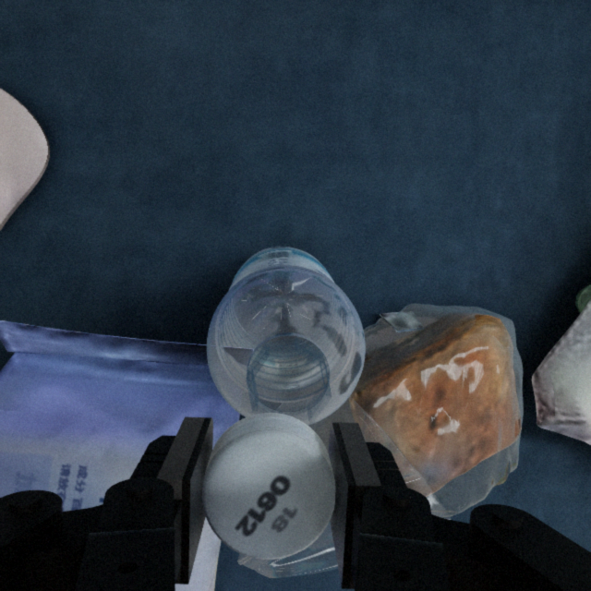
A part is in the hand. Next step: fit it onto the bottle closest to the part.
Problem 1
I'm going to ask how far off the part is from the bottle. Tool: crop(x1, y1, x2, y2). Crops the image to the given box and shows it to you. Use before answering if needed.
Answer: crop(100, 220, 430, 550)
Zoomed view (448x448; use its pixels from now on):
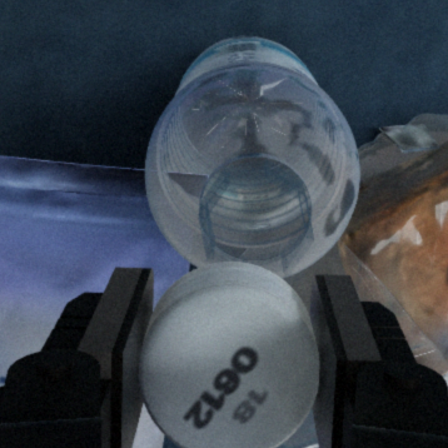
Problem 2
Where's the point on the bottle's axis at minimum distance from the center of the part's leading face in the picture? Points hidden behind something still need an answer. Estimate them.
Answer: [260, 274]
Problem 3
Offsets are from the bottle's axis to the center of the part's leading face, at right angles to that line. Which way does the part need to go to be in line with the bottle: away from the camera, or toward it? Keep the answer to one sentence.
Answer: It needs to go toward the camera.
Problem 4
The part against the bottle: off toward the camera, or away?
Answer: away
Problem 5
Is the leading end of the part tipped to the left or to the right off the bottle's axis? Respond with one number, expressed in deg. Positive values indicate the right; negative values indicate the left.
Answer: 0.0
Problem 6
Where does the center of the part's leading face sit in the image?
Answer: [230, 339]
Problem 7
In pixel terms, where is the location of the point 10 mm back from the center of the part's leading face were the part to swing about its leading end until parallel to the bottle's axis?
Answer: [229, 366]
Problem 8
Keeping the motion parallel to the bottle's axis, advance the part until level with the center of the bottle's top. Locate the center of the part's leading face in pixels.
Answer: [231, 285]
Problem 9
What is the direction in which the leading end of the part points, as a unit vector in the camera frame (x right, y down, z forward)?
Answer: [-0.03, -0.08, 1.00]
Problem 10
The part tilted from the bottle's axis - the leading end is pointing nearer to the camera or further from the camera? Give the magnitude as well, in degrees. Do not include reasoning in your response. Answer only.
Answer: Further, 5.0°
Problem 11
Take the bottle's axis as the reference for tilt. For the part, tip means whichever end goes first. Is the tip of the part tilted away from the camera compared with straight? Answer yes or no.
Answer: yes
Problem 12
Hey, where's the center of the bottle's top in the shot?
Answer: [256, 229]
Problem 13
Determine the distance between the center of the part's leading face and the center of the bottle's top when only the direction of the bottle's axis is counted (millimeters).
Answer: 26 mm
